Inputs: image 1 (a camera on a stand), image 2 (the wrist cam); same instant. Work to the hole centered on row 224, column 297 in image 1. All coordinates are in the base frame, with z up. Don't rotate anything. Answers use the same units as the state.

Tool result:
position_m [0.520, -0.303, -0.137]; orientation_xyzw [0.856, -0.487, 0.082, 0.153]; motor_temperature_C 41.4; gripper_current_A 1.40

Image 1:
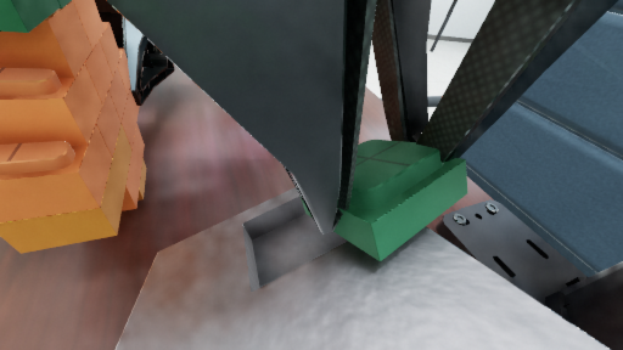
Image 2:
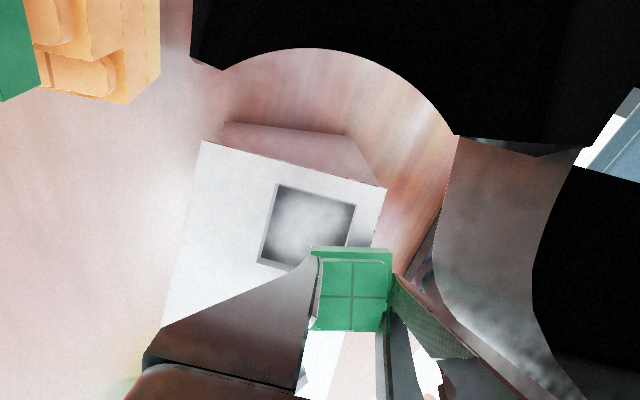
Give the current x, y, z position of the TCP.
[0.520, -0.303, -0.137]
